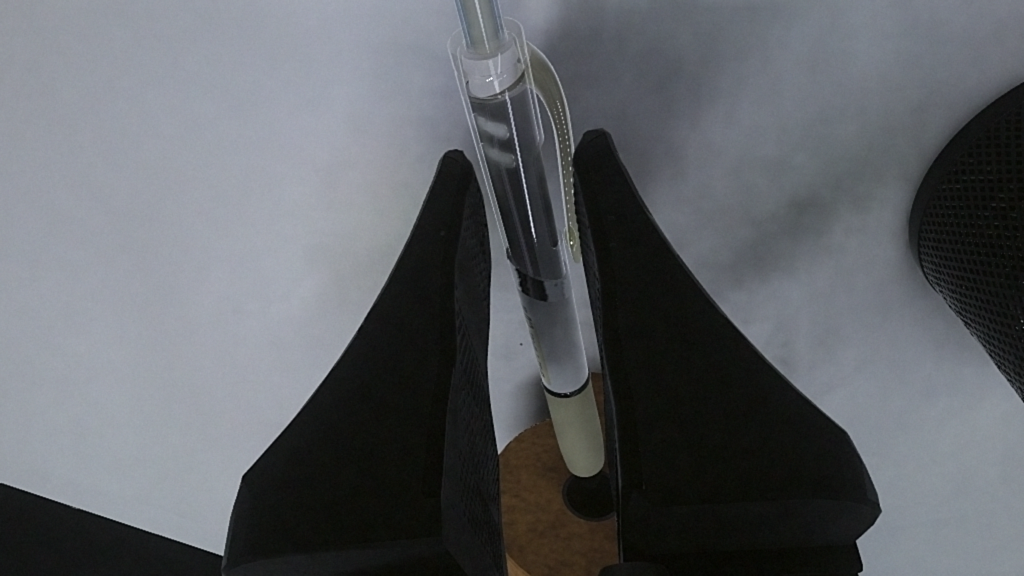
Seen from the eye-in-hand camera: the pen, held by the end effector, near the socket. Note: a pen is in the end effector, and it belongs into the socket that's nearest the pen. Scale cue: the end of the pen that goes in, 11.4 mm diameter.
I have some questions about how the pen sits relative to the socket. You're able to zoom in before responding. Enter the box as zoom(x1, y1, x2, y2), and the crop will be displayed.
zoom(460, 340, 670, 550)
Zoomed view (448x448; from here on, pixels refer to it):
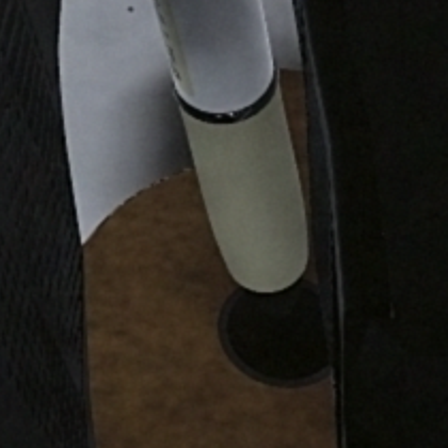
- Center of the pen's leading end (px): (279, 307)
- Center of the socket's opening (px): (283, 329)
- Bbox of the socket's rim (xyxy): [226, 282, 341, 379]
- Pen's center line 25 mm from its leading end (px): (257, 213)
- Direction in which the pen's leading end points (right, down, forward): [0.19, 0.67, 0.71]
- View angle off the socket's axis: 36 deg
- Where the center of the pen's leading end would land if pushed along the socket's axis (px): (278, 312)
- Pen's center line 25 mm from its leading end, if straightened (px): (290, 185)
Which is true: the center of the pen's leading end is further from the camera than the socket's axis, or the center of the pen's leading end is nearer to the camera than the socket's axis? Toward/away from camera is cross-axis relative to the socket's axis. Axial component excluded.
Further
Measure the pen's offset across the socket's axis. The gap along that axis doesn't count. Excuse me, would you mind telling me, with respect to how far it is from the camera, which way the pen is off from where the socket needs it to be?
Too far from the camera
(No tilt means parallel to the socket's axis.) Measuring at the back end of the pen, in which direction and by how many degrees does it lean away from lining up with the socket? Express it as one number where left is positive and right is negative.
+9°
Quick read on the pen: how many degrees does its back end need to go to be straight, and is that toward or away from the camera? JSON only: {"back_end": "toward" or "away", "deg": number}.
{"back_end": "away", "deg": 11}
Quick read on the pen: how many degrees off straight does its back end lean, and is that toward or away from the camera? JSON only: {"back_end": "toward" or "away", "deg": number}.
{"back_end": "toward", "deg": 11}
